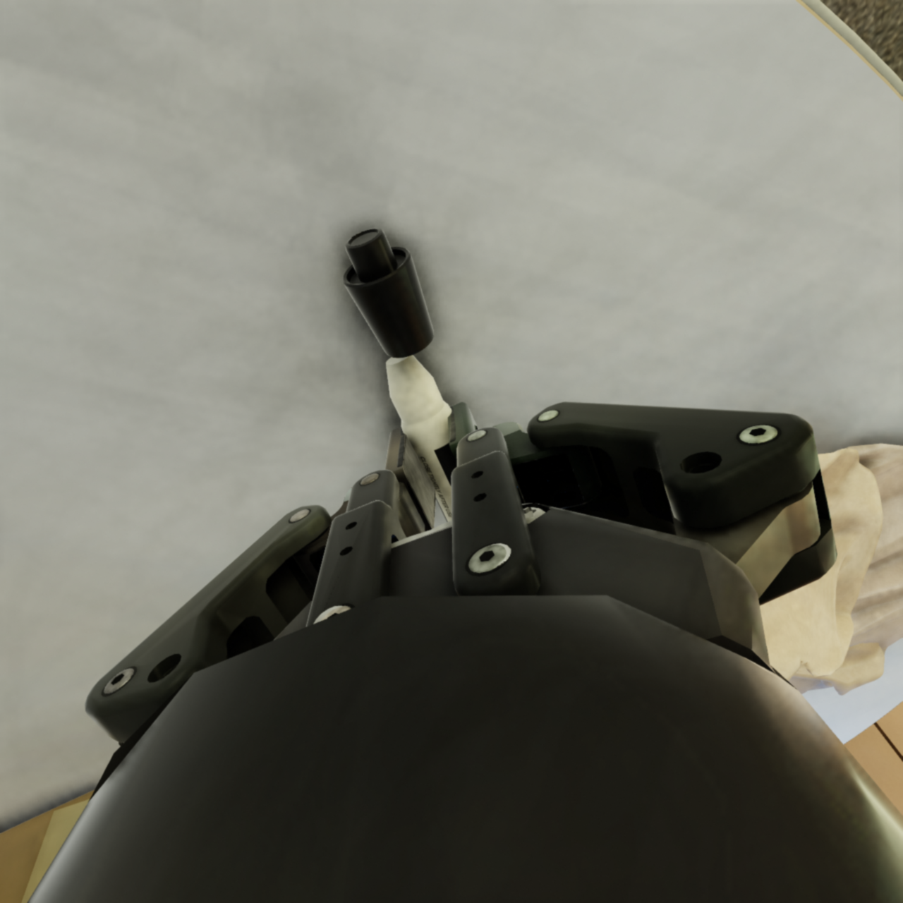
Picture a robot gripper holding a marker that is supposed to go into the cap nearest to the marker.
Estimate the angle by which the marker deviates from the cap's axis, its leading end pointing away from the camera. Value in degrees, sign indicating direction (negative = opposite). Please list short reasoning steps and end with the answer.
Leading end at [398, 358]
30 mm back along its center line: [436, 440]
If it were straight, that would be at [431, 429]
The difference has a component of 13.6 px toward the camera
At about 1.95 px/mm, that's 13.6 / 1.95 = 7.0 mm
Its tail end leans asin(7.0 / 30) = 13° that way, so its leading end points away from the camera
Answer: 13

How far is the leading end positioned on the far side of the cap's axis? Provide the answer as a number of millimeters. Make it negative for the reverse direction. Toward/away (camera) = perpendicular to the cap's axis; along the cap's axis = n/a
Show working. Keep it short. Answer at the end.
Leading end at [398, 358], cap at [408, 340]
Gap along the axis ≈ 6.4 mm
Pushed straight in, it lands at [389, 340]
Its miss has a component of 8.2 px away from the camera
Scale that way ≈ 1.75 px/mm
Offset = 8.2 / 1.75 = 4.7 mm
Answer: 4.7
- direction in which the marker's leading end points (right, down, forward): [-0.36, -0.80, -0.48]
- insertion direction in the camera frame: [-0.31, -0.67, -0.67]
